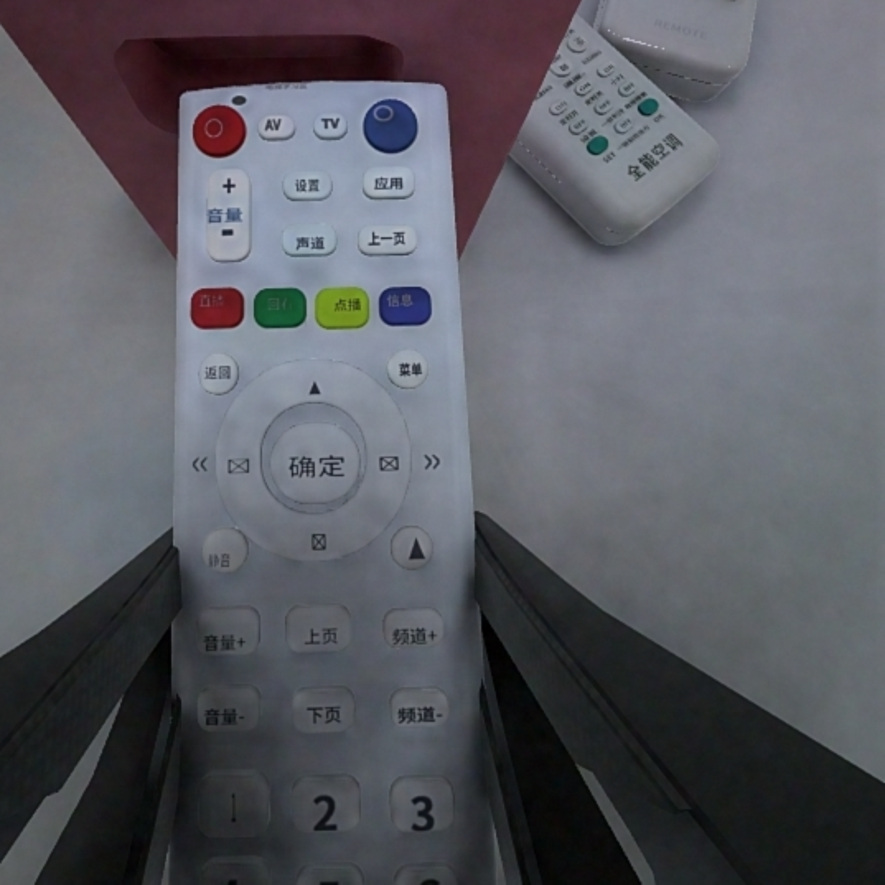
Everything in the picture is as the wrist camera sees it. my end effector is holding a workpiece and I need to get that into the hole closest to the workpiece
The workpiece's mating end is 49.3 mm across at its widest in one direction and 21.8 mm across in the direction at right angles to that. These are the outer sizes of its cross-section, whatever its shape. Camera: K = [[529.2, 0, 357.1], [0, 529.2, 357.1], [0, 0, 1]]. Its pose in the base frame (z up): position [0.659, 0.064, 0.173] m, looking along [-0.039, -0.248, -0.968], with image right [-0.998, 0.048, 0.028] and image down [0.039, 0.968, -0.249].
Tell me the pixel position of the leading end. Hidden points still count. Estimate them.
(314, 103)
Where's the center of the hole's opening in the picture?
(265, 90)
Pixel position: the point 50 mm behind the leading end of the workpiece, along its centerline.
(321, 356)
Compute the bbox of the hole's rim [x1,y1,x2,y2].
[114, 34, 403, 134]
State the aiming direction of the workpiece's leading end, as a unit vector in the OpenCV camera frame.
[-0.03, -0.99, 0.14]
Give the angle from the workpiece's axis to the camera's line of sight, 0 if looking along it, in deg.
56 degrees
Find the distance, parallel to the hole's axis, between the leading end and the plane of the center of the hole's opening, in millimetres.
3 mm
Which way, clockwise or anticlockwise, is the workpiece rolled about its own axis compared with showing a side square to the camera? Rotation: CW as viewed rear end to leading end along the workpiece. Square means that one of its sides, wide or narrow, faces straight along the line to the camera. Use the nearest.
anticlockwise
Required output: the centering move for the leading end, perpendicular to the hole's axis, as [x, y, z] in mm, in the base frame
[9.6, -0.1, 0.2]
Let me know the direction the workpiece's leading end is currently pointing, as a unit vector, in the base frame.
[-0.01, -0.99, 0.11]
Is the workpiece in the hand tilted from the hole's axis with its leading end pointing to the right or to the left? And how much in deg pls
left, 1 degree
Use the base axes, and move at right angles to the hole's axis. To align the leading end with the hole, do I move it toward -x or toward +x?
+x
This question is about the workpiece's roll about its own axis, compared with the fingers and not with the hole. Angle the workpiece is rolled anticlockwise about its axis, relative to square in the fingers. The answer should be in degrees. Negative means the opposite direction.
2
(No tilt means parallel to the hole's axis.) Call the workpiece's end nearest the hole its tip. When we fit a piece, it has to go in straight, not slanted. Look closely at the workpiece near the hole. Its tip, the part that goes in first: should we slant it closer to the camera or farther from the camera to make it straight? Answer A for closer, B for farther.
B
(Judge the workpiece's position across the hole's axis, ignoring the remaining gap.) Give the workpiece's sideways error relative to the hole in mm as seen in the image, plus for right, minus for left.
+10 mm
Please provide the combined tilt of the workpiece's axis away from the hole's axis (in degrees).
6 degrees
